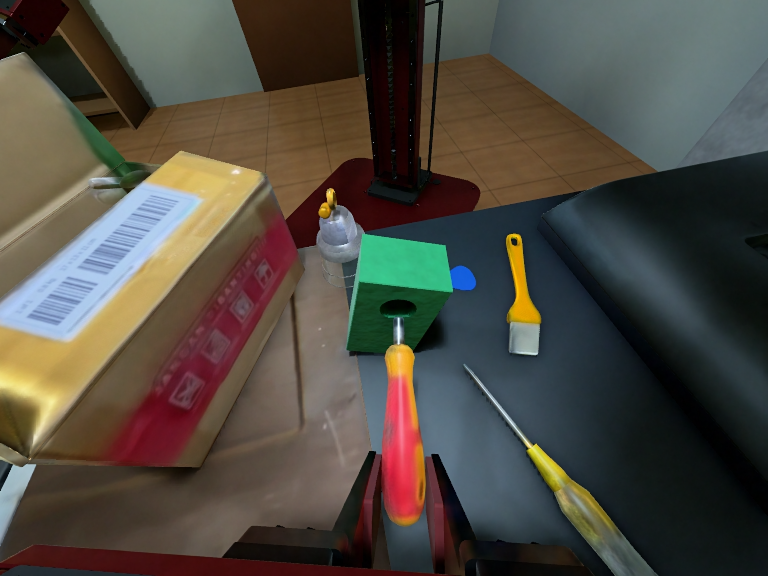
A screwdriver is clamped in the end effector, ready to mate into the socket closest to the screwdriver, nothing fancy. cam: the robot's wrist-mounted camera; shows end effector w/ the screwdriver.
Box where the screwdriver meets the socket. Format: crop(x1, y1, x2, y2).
crop(310, 280, 490, 460)
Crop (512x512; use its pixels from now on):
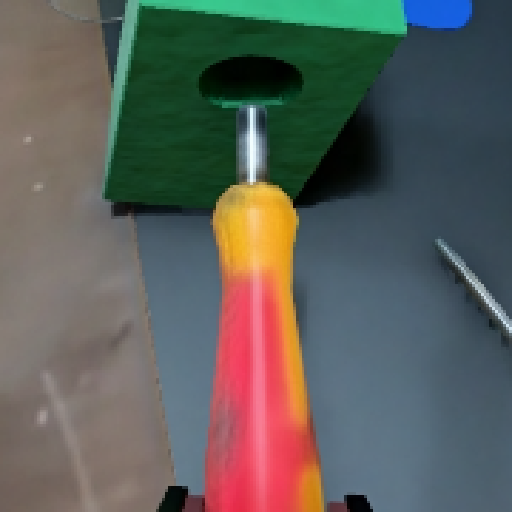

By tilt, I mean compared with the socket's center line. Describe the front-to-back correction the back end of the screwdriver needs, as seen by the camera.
Leaning toward the camera

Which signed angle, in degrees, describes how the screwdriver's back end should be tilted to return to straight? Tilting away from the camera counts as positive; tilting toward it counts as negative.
-13°

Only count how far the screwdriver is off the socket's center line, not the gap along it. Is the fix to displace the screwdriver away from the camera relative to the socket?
Yes

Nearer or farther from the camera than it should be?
nearer
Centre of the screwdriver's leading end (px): (251, 108)
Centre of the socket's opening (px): (250, 84)
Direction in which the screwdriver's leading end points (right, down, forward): [-0.01, -0.92, 0.39]
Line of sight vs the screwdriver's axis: 73°
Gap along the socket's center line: 6.9 mm
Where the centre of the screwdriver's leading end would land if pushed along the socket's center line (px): (250, 79)
